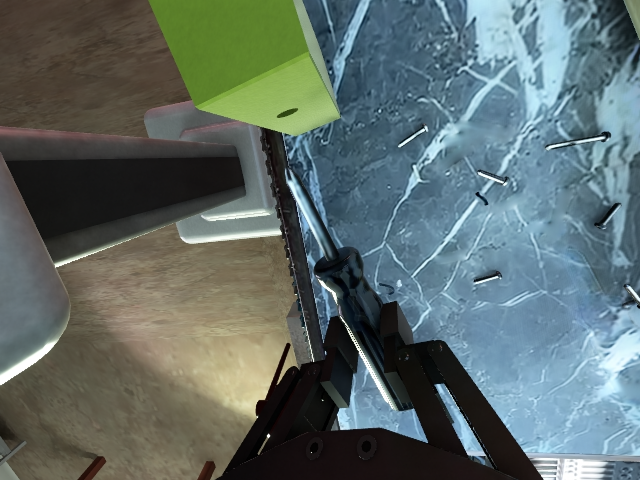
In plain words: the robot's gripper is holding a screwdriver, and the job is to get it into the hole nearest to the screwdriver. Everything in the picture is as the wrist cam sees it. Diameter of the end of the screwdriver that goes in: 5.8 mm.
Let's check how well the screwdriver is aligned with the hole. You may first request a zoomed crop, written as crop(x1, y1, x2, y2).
crop(180, 90, 370, 280)
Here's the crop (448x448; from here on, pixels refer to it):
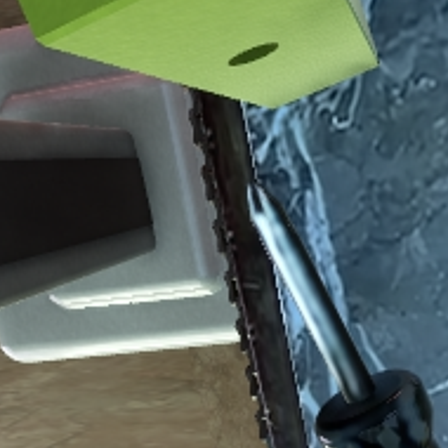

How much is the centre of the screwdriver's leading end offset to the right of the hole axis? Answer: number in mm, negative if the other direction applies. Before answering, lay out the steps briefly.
Leading end at (250, 181), hole at (253, 54)
Gap along the axis ≈ 16.6 mm
Pushed straight in, it lands at (210, 74)
Its miss has a component of 47.3 px to the left
Scale that way ≈ 6.67 px/mm
Offset = 47.3 / 6.67 = 7.1 mm
=> -7.1

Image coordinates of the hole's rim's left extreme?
(227, 64)

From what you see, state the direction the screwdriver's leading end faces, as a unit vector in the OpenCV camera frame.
[-0.45, -0.86, -0.24]

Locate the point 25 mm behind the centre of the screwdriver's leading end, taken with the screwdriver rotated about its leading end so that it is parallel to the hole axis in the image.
(304, 326)
